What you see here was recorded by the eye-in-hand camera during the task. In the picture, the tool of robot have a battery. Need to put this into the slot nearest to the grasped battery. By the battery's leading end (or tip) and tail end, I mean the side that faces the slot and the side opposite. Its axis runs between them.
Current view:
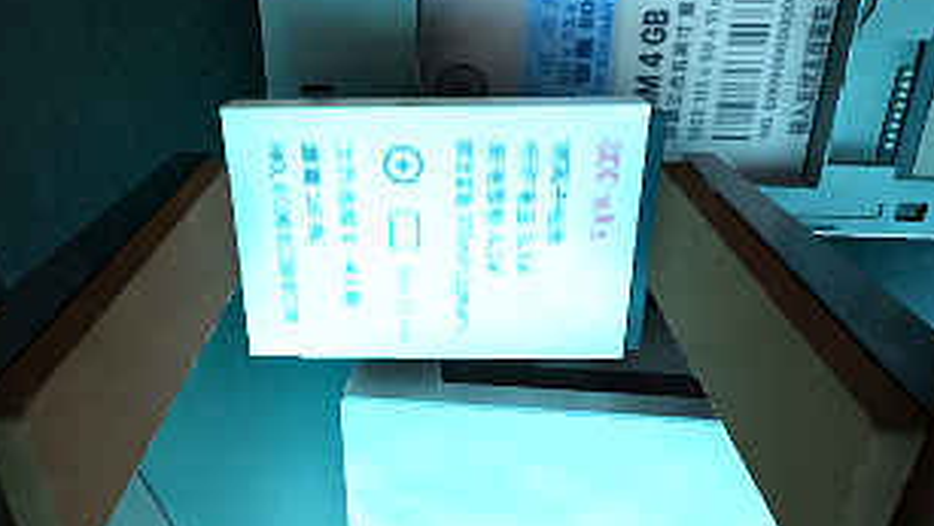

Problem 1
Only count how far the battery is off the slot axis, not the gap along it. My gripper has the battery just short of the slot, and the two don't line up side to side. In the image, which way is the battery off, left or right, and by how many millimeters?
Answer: Left, 25.6 mm
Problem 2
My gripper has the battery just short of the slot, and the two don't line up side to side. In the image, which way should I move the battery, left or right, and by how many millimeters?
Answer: Right, 25.6 mm
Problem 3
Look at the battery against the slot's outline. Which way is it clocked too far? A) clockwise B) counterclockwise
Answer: B
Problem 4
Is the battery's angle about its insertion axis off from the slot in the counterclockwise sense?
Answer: Yes.
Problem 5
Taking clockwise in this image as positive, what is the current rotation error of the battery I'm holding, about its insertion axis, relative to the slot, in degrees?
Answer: -5°
